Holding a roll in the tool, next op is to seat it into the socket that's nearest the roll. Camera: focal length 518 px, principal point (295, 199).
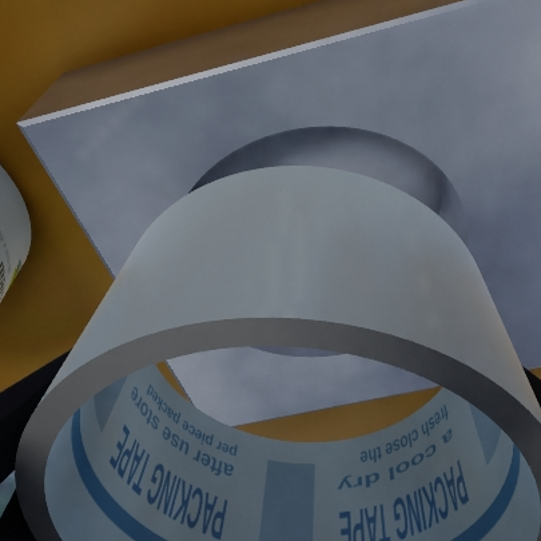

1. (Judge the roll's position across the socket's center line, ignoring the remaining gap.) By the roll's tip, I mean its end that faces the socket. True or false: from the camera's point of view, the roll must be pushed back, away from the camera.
True
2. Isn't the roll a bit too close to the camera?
Yes
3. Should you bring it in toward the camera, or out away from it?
Out away from it
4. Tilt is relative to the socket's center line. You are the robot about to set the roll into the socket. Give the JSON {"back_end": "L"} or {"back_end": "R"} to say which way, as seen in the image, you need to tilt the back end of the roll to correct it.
{"back_end": "R"}
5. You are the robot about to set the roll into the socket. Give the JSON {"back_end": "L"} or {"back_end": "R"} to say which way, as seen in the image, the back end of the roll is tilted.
{"back_end": "L"}
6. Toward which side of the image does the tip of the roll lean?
Right
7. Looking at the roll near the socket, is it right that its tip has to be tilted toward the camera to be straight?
Yes
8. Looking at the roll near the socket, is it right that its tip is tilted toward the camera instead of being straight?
No
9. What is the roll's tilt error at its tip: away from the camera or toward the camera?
The tip is off by 6.9° away from the camera.
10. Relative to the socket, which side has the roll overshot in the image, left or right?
Left
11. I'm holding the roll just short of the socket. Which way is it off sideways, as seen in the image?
Left.
